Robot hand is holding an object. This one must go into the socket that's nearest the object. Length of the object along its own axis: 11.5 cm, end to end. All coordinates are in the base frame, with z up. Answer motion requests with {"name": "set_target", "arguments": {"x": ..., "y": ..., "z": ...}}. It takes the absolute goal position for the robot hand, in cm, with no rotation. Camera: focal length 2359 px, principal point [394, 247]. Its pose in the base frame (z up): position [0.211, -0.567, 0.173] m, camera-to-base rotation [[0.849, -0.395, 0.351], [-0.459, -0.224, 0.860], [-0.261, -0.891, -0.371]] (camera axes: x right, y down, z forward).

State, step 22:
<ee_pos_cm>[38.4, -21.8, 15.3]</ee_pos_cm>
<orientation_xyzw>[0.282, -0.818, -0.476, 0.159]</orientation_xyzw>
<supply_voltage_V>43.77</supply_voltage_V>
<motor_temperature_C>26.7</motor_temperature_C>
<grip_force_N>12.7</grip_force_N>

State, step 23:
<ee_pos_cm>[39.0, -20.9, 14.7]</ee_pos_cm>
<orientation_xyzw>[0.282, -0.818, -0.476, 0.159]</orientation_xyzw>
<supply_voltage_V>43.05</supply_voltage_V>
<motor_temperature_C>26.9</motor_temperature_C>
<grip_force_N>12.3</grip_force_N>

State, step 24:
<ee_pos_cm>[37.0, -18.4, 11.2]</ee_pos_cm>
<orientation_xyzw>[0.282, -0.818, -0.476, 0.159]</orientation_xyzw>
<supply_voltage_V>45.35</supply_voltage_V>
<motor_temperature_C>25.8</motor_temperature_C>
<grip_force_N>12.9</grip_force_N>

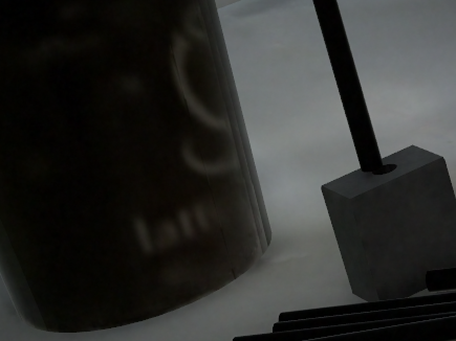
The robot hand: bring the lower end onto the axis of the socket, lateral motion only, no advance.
{"name": "set_target", "arguments": {"x": 37.1, "y": -18.6, "z": 11.2}}
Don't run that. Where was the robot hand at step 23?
[39.0, -20.9, 14.7]
